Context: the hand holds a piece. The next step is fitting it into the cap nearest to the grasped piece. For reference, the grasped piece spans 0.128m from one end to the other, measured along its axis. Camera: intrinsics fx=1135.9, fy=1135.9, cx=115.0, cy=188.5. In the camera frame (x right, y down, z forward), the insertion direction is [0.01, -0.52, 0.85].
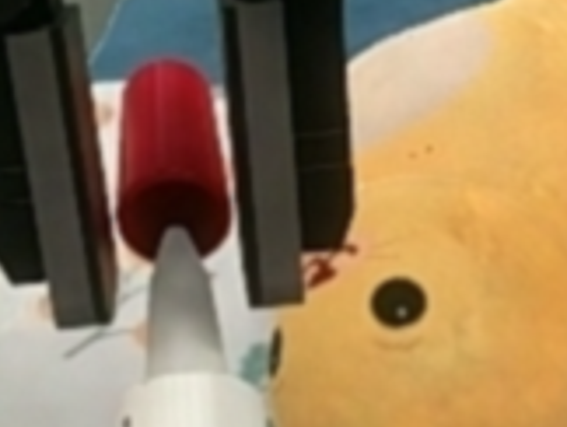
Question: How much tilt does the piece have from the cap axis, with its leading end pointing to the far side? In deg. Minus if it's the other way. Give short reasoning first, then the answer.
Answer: If it were straight, the piece would be seen about 34° from end-on
It's seen about 55° from end-on
Its rear end leans 55 - 34 = 21° to the far side, so its leading end points to the near side
So: -21
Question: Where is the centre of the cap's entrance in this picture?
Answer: [174, 222]
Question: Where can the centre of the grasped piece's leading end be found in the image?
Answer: [175, 232]
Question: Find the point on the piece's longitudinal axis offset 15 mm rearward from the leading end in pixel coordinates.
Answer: [183, 327]
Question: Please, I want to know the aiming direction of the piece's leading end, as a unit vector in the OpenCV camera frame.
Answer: [-0.03, -0.79, 0.61]
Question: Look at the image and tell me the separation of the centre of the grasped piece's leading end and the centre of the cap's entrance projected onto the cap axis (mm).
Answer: 3.0 mm
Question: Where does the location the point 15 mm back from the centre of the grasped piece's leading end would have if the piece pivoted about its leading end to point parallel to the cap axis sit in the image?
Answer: [180, 299]
